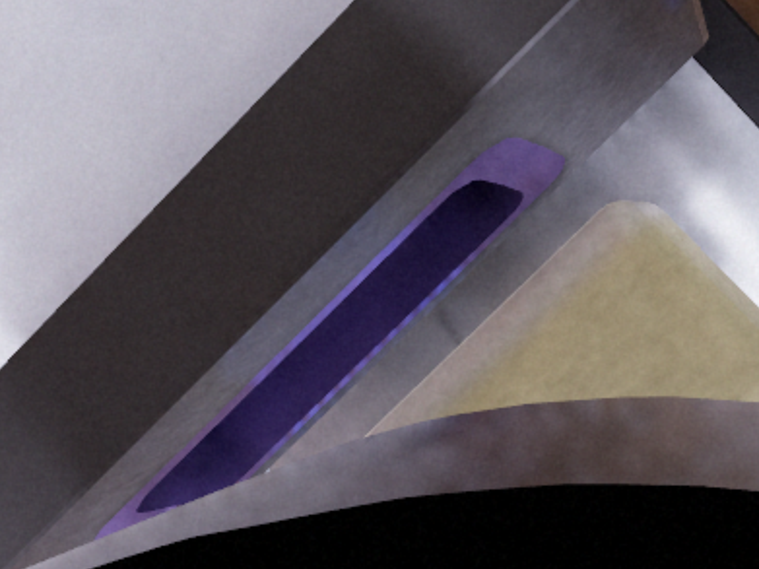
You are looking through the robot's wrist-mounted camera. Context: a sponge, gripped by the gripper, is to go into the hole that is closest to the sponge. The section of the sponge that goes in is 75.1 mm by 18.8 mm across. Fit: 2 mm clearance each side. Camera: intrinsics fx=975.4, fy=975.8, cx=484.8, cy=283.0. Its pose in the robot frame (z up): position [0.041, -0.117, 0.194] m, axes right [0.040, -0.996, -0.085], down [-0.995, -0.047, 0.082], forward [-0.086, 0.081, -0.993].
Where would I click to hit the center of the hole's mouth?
[335, 350]

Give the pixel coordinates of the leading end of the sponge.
[470, 343]

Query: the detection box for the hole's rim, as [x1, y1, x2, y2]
[136, 180, 523, 512]

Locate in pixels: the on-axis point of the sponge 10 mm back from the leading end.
[510, 388]

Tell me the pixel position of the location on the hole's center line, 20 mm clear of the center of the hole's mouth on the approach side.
[408, 442]

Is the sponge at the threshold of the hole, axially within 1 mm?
no

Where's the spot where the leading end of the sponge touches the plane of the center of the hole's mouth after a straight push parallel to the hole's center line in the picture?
[422, 287]

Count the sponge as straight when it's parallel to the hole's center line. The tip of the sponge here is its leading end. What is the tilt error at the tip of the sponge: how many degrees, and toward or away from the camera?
5° toward the camera

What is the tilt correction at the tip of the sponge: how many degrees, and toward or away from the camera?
5° away from the camera

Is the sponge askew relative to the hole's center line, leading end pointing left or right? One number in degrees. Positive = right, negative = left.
-1

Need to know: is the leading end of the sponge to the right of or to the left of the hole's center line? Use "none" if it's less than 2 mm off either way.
right

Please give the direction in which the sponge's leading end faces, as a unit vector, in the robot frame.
[0.67, 0.70, -0.26]

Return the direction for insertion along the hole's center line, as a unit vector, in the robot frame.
[0.65, 0.68, -0.34]

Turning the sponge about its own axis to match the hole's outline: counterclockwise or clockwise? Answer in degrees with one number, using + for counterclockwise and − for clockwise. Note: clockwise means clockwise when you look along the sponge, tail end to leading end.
0

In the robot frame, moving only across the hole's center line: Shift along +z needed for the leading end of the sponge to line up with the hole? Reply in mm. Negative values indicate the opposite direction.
7
